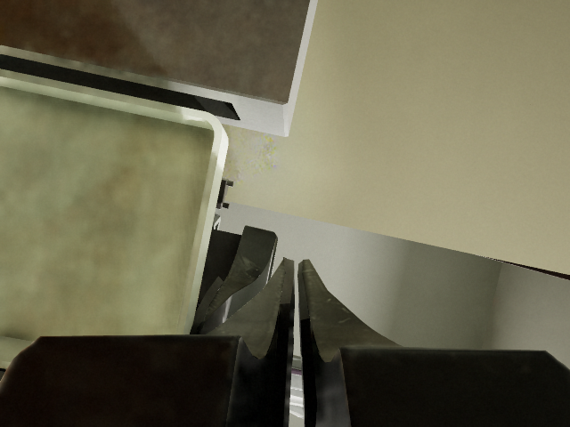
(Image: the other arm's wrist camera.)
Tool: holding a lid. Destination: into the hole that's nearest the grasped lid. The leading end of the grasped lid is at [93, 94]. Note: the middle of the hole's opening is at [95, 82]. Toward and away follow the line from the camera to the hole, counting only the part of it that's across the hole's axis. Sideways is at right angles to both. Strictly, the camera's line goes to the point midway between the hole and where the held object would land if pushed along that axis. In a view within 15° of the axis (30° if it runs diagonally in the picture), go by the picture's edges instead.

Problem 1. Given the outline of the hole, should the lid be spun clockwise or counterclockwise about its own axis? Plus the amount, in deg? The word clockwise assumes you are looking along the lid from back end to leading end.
counterclockwise, 3°
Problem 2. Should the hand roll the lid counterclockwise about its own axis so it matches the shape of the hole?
yes
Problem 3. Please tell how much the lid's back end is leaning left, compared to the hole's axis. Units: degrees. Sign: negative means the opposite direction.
-1
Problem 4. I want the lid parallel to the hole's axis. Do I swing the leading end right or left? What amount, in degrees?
right, 1°
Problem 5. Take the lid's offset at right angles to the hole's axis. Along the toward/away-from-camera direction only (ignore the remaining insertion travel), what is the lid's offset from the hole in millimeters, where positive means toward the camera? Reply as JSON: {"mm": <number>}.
{"mm": -2.4}
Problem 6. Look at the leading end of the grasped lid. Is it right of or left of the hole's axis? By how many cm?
right, 0.02 cm
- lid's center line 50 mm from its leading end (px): [61, 262]
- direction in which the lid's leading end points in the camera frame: [0.19, -0.98, -0.01]
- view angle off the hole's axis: 78°
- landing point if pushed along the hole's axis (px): [95, 84]
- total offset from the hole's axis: 0.24 cm
